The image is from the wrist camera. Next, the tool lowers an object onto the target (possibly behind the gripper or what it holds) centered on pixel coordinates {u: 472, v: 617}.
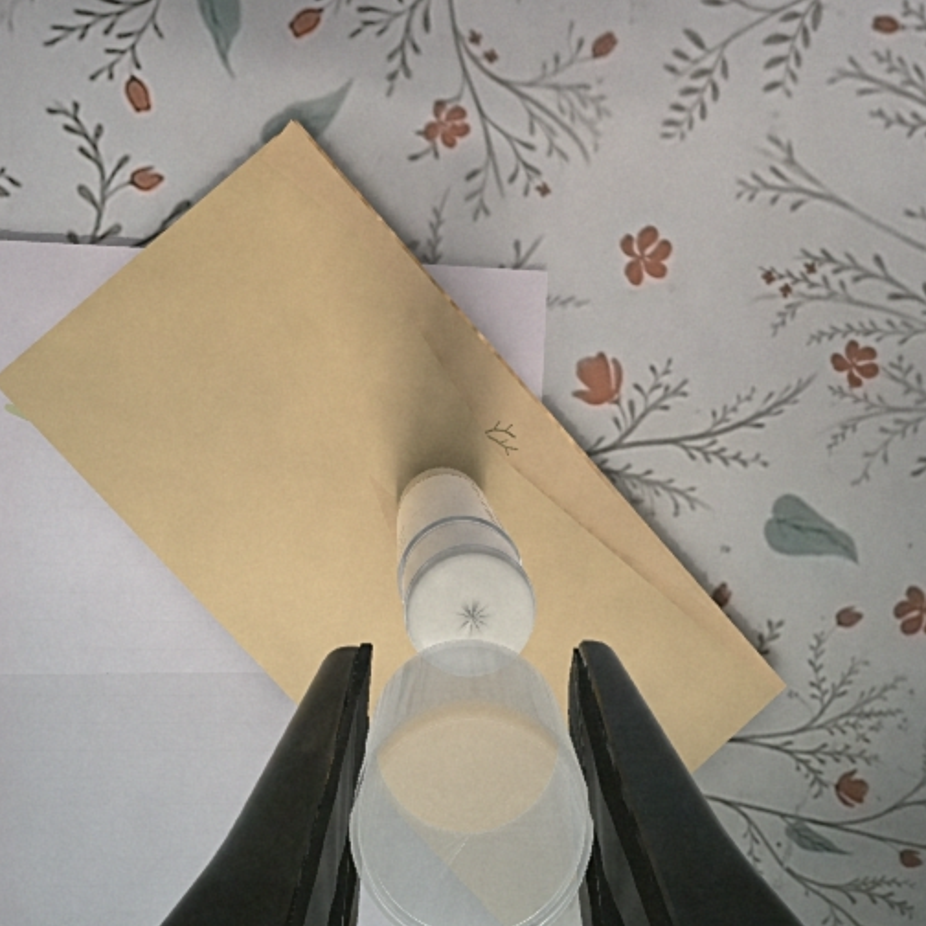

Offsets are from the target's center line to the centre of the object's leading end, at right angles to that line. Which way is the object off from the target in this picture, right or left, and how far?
Left, 4.8 mm
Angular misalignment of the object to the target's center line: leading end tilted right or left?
Right
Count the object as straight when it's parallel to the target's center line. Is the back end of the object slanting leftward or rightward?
It slants leftward.
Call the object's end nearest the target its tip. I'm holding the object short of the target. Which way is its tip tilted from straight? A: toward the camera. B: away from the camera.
B
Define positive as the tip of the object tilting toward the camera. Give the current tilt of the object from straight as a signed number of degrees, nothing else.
-7
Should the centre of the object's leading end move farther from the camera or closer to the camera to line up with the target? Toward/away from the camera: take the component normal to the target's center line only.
Closer
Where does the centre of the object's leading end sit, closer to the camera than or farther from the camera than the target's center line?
Farther
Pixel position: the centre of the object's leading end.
(467, 737)
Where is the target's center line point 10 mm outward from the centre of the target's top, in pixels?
(478, 638)
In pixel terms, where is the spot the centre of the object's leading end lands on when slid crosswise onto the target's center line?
(494, 692)
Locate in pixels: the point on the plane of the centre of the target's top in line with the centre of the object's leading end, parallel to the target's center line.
(451, 653)
